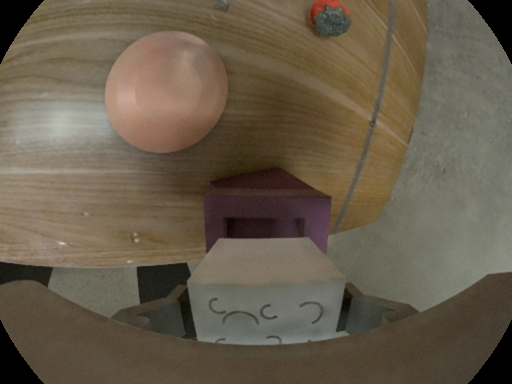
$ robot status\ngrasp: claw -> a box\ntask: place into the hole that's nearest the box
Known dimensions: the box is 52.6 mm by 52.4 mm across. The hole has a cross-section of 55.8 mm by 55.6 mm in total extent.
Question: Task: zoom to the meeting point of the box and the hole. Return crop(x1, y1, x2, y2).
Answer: crop(150, 164, 370, 384)
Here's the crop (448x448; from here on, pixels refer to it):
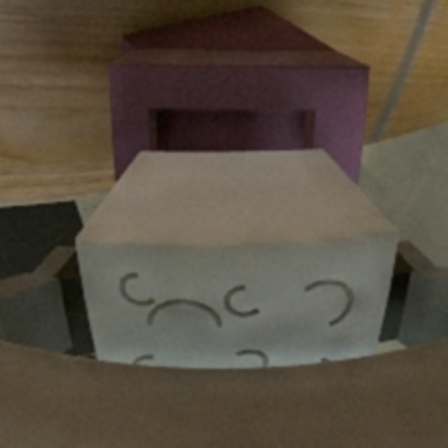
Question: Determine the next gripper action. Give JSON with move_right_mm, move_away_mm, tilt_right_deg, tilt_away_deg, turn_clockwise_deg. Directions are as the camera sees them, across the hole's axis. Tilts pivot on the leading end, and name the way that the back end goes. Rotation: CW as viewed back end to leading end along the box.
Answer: {"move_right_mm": 0.4, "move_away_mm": -4.2, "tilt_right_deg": 0, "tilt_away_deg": 6, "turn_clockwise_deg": 1}
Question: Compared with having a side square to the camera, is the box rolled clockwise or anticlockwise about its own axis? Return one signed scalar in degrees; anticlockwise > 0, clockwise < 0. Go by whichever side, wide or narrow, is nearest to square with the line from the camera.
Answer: -2
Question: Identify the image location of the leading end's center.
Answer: (232, 234)
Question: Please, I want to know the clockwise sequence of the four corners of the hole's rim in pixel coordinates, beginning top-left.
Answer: (148, 107), (316, 109), (302, 249), (155, 248)
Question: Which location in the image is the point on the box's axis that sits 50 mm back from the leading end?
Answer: (237, 350)
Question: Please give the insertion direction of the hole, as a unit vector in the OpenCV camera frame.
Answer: [0.01, -0.14, 0.99]
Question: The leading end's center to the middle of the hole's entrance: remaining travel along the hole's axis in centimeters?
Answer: 2.44 cm
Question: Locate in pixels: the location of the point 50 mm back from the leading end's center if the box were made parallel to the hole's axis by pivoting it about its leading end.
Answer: (237, 366)
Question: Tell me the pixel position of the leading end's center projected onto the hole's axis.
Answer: (232, 222)
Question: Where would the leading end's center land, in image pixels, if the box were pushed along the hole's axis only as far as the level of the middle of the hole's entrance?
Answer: (230, 196)
